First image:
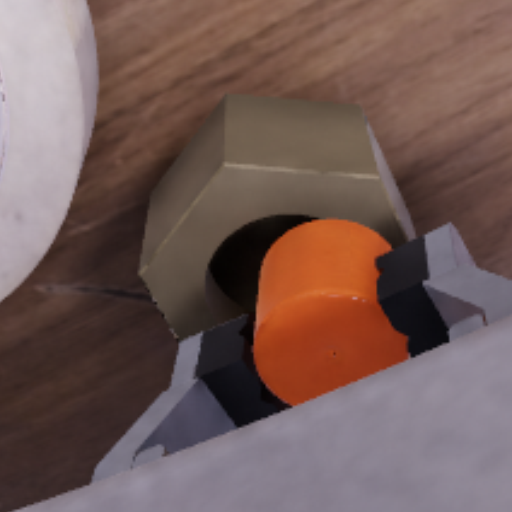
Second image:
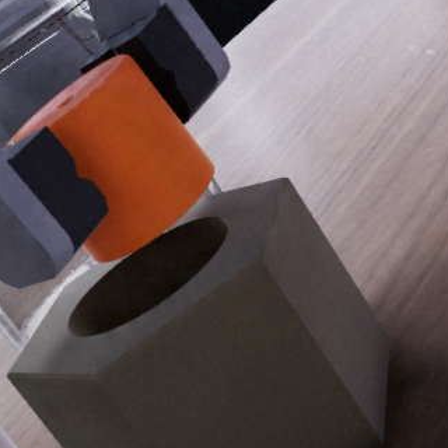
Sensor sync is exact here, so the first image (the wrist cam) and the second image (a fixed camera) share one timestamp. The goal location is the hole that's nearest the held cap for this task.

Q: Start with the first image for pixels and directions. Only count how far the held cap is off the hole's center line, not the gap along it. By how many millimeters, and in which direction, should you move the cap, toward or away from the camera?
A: 4.6 mm away from the camera
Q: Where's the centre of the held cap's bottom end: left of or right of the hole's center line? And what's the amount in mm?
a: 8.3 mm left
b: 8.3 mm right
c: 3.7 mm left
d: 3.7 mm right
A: b
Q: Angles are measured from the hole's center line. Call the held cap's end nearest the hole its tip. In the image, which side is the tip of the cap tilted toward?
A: Right
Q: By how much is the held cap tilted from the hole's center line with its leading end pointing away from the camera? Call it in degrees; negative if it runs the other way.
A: -1
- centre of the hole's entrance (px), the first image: [288, 287]
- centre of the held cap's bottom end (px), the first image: [331, 280]
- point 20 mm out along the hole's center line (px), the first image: [292, 345]
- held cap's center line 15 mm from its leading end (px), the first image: [331, 326]
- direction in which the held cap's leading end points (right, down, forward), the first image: [-0.02, -0.37, 0.93]
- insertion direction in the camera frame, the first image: [-0.09, -0.34, 0.94]
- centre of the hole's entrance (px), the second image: [146, 274]
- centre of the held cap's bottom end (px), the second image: [152, 211]
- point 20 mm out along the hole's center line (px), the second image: [79, 178]
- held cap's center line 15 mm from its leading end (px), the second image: [99, 144]
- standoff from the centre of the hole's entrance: 6.8 mm
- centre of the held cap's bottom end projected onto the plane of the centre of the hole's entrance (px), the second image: [173, 242]
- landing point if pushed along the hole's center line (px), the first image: [328, 262]
